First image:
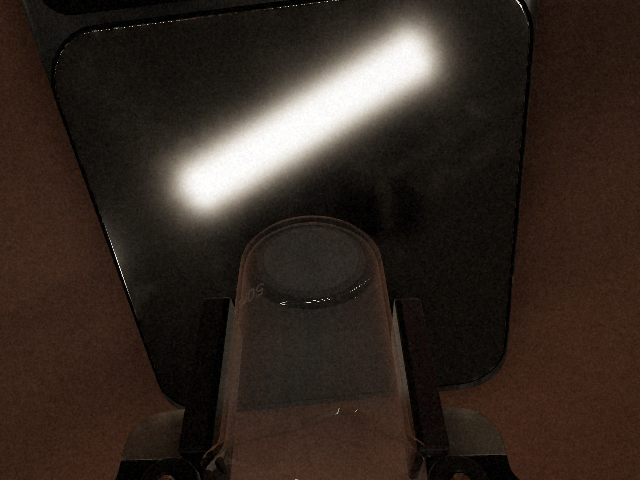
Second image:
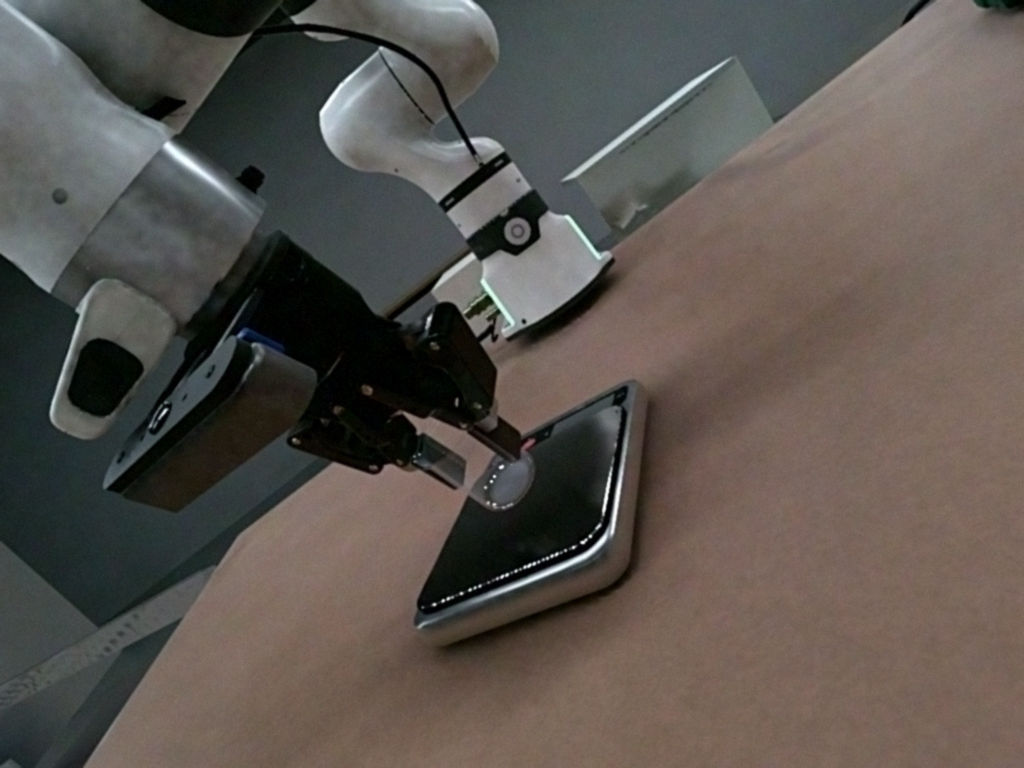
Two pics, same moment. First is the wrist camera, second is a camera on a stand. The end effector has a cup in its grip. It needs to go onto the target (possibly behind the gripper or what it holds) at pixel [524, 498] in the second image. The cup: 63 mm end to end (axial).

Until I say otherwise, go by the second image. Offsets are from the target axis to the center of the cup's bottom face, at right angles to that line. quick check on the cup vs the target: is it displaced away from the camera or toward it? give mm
away from the camera, 0.9 mm

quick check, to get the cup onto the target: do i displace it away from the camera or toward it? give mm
toward the camera, 0.9 mm

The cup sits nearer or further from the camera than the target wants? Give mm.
Further, 0.9 mm.

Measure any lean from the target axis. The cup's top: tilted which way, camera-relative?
Toward the camera.

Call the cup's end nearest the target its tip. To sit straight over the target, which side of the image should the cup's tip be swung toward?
Left
